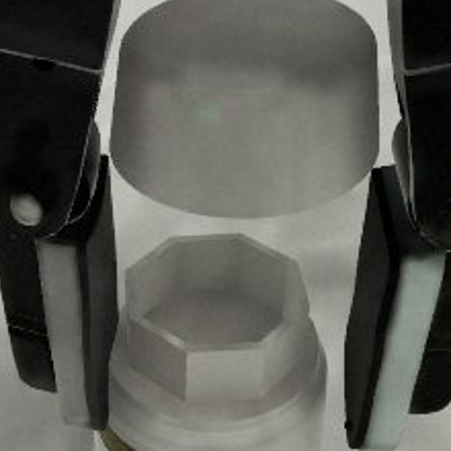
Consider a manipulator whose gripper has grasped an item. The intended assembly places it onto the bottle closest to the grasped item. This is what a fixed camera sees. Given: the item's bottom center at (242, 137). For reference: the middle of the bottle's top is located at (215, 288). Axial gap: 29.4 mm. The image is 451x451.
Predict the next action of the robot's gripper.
Move the item 2.2 mm left and 5.3 mm farther from the camera. Then slide it straight on.
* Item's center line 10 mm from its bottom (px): (246, 62)
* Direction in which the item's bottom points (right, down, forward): [0.07, 0.73, 0.68]
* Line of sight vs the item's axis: 59°
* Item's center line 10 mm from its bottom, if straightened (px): (247, 63)
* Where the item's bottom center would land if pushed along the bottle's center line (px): (228, 313)
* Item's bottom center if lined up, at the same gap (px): (225, 114)
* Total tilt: 1°
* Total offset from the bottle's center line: 5.7 mm
